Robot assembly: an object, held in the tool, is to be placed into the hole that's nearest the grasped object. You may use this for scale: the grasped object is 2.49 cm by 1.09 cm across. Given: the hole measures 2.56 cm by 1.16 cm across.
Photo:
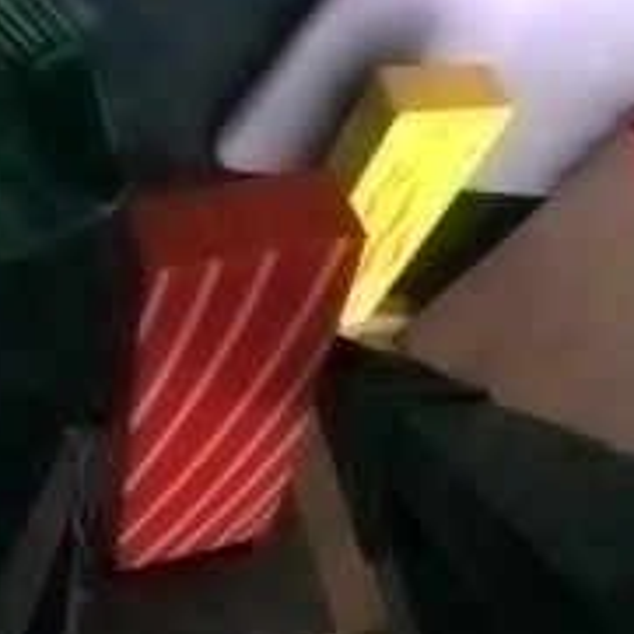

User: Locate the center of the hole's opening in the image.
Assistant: [173, 533]
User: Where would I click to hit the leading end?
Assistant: [183, 524]
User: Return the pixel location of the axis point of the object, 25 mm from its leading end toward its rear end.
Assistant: [199, 450]
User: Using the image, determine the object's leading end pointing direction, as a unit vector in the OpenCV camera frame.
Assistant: [-0.07, 0.69, 0.72]
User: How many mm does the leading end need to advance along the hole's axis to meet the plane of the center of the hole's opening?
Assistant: 4 mm
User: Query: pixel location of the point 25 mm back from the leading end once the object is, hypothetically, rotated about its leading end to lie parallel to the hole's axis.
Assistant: [242, 461]
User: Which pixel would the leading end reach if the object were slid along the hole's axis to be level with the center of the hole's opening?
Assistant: [175, 533]
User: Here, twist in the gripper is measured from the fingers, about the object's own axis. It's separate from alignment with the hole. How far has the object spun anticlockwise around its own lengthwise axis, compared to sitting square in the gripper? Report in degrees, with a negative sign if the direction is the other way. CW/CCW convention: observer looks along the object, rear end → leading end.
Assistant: 14
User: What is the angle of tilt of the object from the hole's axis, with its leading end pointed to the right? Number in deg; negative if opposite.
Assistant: 14
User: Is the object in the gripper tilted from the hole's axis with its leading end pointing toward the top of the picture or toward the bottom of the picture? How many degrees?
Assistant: 3° down
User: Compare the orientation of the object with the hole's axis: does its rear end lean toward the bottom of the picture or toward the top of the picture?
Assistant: Up
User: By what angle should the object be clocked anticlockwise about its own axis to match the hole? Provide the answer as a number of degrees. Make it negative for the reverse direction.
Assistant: 0
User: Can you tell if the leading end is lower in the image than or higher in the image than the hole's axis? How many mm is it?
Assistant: 0 mm
